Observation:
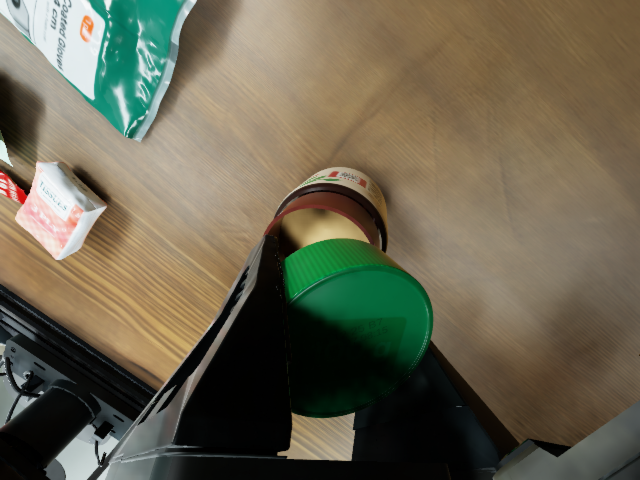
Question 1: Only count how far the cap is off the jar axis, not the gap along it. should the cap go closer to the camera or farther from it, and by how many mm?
closer to the camera, 8.7 mm

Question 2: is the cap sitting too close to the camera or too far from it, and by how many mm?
too far from the camera, 8.7 mm

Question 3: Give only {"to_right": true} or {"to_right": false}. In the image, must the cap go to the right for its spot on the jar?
{"to_right": false}

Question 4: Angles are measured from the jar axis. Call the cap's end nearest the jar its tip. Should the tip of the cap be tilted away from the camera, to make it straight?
No

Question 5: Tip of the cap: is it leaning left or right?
Left.
